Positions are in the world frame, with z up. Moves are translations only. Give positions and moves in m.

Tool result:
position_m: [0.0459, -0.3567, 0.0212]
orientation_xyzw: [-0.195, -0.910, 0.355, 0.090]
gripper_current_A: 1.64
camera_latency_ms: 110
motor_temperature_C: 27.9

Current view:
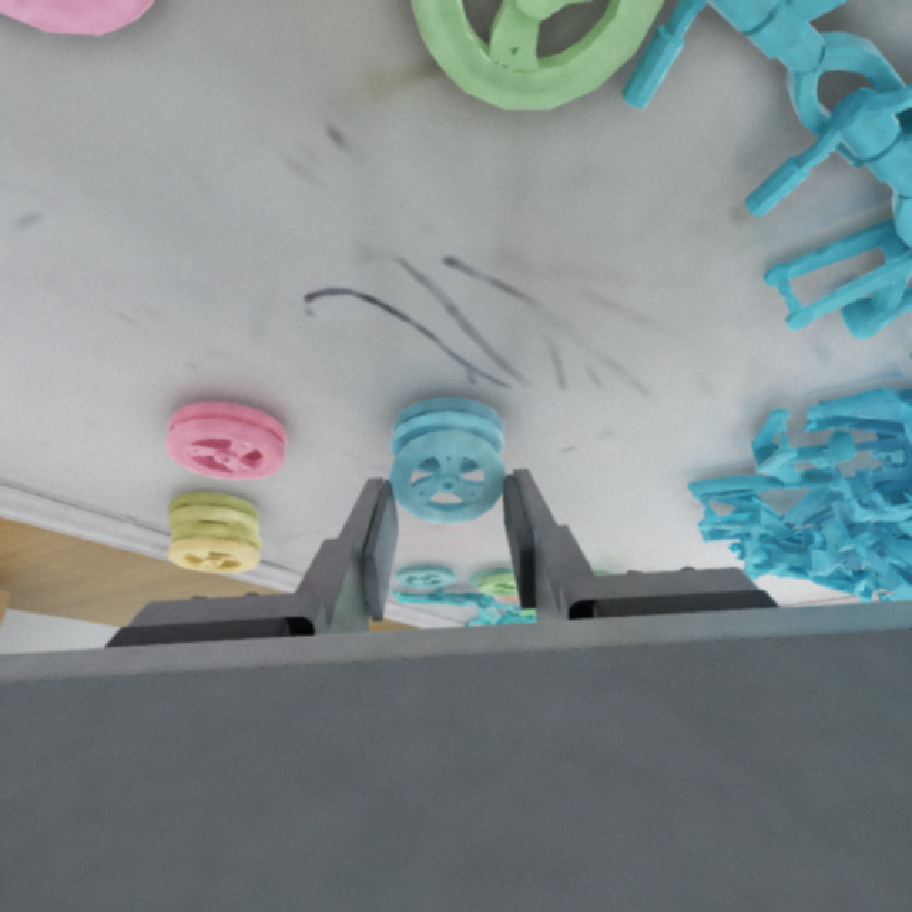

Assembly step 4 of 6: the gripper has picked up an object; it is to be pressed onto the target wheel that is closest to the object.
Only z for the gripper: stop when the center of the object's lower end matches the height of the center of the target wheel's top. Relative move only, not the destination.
[0.0000, 0.0000, -0.0057]
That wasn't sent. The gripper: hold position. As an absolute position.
[0.0459, -0.3567, 0.0212]
